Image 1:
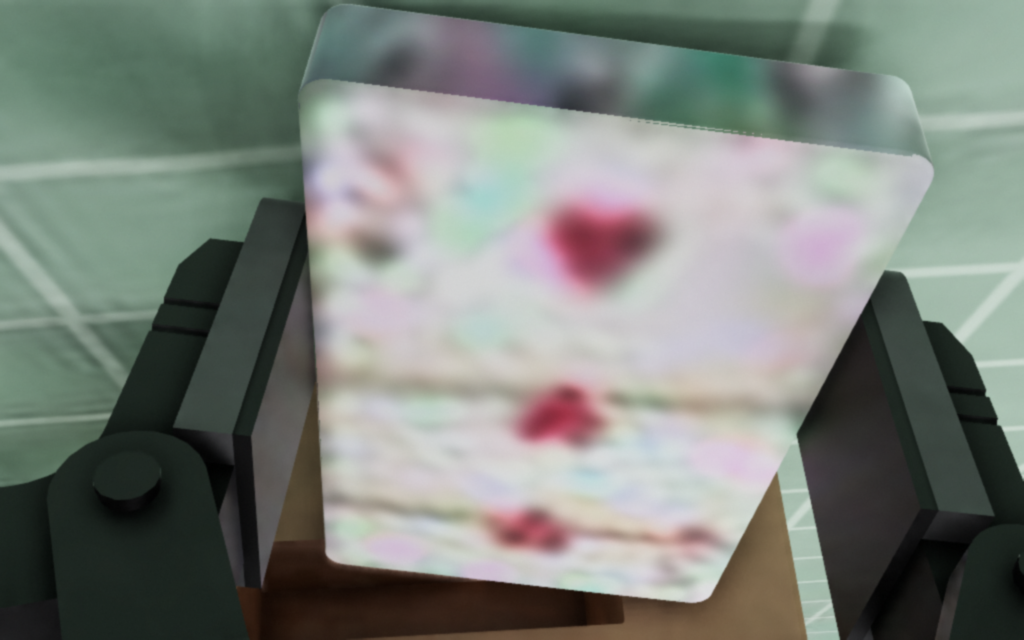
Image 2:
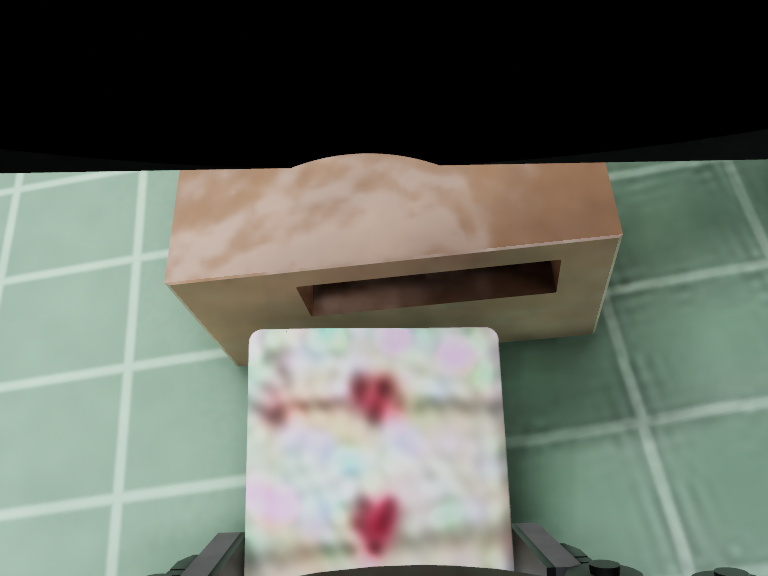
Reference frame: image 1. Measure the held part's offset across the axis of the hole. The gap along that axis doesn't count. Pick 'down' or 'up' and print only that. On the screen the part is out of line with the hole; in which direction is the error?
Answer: up
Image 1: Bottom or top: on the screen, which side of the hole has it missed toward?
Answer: top
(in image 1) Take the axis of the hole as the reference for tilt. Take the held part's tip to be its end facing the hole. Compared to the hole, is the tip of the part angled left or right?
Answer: Left.
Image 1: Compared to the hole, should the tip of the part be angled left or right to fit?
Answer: Right.
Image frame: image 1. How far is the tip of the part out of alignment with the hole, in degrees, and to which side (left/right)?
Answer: 2 degrees, left
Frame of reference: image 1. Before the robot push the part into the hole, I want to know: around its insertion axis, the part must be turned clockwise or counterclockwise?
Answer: Counterclockwise
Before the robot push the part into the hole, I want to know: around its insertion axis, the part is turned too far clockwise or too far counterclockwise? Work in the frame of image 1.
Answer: Too far clockwise
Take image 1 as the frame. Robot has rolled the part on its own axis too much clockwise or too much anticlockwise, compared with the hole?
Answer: clockwise
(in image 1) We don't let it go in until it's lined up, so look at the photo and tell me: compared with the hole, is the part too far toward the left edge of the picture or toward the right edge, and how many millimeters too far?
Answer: Toward the right edge, 14.0 mm
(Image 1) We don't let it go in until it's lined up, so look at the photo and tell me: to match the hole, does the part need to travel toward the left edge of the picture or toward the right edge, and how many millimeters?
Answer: Toward the left edge, 14.0 mm
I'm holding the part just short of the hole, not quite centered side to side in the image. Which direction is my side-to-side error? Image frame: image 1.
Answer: Rightward.
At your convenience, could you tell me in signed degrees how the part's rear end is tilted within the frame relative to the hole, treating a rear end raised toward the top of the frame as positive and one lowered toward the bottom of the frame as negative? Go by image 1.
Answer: +15°
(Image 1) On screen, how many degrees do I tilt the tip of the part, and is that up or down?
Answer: 15°, up
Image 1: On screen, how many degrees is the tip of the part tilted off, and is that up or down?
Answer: 15°, down
